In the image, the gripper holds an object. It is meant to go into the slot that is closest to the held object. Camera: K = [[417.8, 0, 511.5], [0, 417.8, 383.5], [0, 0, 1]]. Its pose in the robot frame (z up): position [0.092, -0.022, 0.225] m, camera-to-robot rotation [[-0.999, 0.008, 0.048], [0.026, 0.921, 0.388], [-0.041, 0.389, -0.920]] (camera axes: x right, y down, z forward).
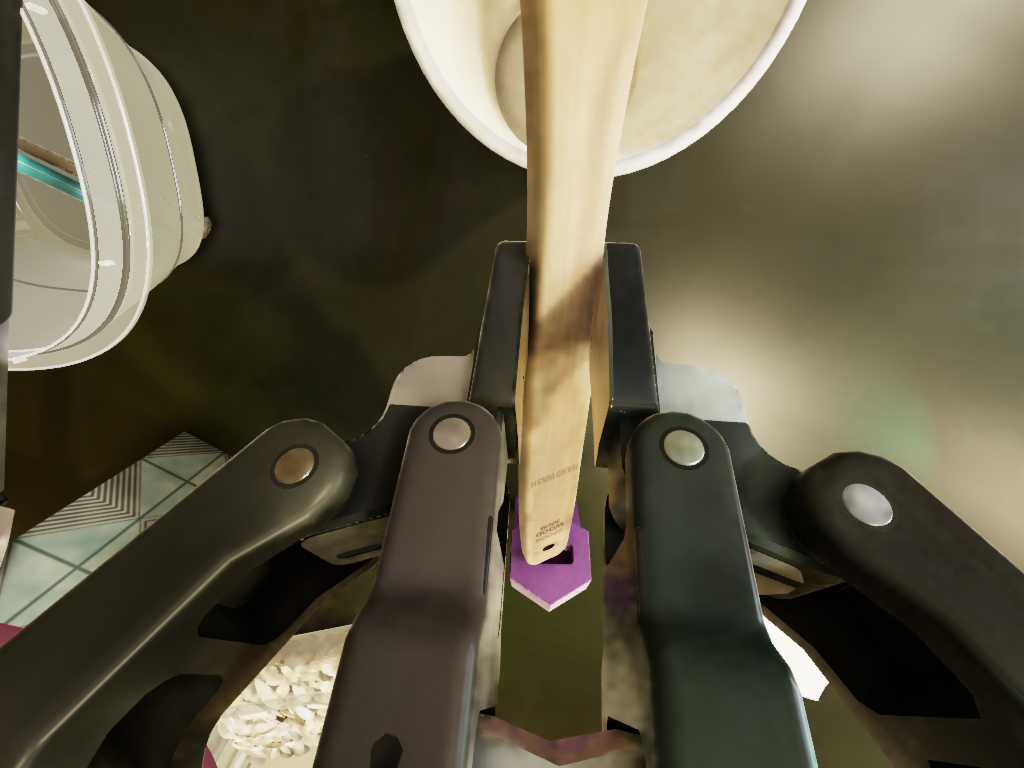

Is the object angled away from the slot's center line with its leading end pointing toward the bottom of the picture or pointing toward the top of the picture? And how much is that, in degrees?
Down, 4.1°
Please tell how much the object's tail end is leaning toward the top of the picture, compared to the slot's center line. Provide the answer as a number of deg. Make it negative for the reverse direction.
4.1
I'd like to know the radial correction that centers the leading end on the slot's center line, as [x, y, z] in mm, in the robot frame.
[-3.0, -0.1, -0.1]
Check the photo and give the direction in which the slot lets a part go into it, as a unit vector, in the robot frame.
[0.00, 0.84, -0.54]
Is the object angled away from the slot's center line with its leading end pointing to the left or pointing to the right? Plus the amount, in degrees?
Left, 0.6°
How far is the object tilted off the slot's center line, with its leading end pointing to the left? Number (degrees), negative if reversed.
0.6
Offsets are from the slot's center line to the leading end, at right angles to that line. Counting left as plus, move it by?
-3.0 mm
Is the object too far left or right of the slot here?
left
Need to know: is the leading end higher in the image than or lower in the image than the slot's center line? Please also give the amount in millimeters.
Lower, 0.1 mm
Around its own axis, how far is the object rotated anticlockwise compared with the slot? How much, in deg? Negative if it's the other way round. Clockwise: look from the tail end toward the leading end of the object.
25.3
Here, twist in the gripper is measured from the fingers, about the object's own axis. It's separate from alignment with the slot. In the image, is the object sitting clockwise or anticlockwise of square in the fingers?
anticlockwise
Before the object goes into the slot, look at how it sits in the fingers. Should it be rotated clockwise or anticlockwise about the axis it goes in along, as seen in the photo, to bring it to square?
It should be rotated clockwise.
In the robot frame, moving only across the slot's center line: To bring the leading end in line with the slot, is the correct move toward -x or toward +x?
-x
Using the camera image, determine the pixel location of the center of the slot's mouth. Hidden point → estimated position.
(550, 553)
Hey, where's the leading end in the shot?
(544, 553)
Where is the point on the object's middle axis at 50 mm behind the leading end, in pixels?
(547, 515)
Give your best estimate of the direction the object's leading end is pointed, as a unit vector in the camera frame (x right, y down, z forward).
[0.03, 0.62, 0.78]
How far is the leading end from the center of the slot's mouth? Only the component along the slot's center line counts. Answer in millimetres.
Can't tell exactly when looking along the axis: probably 0 to 14 mm. A look from the side would help.
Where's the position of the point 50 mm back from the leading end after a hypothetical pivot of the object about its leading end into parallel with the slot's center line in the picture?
(546, 524)
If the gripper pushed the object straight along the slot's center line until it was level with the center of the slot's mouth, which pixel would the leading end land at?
(544, 553)
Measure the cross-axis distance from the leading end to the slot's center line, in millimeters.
3.0 mm
